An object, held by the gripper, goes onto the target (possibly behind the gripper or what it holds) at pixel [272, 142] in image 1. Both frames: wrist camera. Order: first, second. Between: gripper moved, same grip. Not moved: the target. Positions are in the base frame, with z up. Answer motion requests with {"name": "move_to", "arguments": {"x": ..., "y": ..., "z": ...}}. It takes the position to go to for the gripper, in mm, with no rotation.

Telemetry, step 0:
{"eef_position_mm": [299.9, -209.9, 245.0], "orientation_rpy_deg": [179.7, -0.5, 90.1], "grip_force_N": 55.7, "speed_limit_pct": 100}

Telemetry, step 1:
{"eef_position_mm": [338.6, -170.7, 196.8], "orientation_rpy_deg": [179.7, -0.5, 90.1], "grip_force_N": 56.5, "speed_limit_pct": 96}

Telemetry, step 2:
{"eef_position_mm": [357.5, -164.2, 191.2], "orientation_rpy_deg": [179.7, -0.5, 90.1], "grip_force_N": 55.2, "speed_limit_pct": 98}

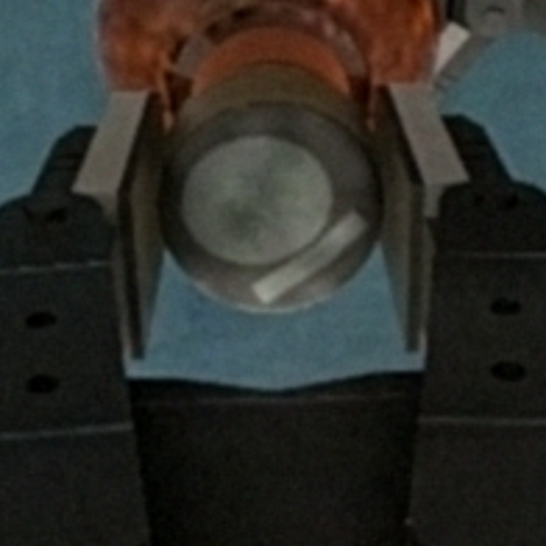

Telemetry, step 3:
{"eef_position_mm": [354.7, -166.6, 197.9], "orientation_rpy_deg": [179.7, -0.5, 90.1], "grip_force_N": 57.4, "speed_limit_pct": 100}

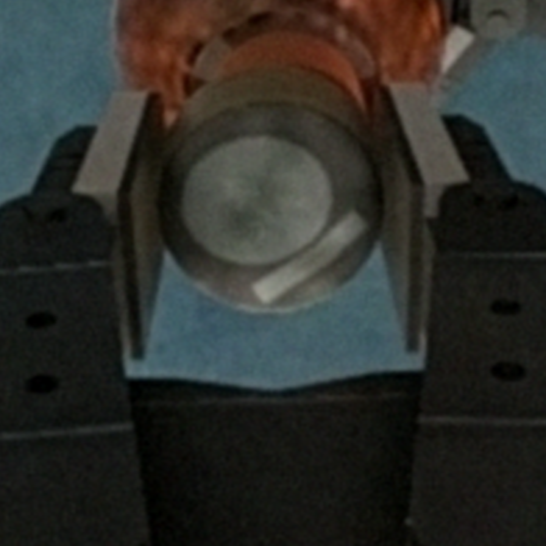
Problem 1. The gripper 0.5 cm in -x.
{"name": "move_to", "arguments": {"x": 349.7, "y": -166.6, "z": 197.9}}
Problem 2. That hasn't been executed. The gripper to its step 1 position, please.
{"name": "move_to", "arguments": {"x": 338.6, "y": -170.7, "z": 196.8}}
